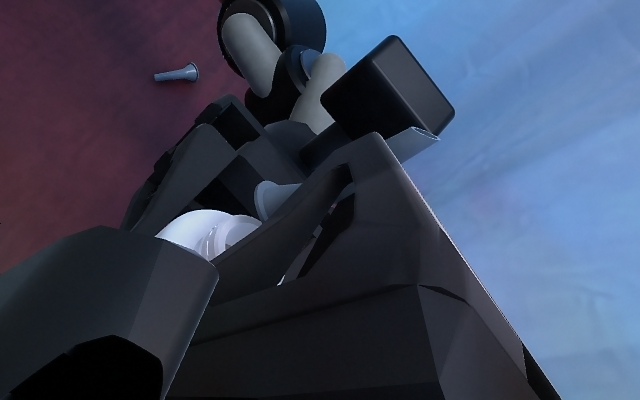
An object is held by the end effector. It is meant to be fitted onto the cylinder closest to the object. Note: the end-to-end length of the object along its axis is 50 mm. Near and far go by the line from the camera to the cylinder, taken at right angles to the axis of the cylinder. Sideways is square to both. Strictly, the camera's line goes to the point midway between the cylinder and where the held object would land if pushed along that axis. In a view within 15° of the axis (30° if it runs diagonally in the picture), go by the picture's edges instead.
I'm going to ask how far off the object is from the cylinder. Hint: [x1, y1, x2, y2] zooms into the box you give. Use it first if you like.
[120, 60, 440, 380]
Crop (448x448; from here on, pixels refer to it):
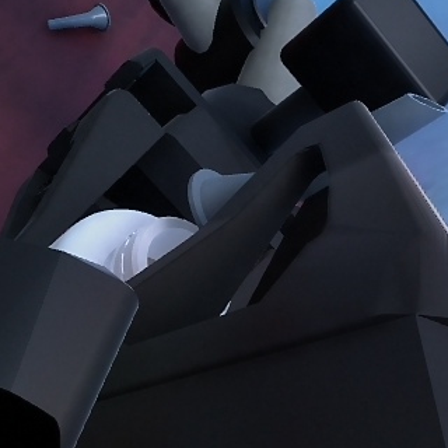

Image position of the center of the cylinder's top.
(187, 269)

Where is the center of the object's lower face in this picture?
(223, 219)

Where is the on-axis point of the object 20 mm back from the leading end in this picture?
(303, 173)

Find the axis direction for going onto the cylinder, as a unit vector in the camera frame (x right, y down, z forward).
[-0.67, 0.45, 0.58]

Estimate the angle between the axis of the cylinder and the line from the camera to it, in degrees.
44

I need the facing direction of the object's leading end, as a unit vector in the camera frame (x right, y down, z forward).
[-0.81, 0.46, 0.36]

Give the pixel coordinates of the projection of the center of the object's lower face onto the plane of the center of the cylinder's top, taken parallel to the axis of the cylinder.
(199, 236)

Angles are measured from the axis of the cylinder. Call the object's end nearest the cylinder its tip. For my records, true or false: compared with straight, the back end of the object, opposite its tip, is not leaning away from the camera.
False

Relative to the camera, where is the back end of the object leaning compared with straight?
Away from the camera

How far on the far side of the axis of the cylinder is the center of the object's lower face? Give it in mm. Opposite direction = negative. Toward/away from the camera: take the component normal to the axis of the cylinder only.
8.5

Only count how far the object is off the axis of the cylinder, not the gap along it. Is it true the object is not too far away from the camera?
No
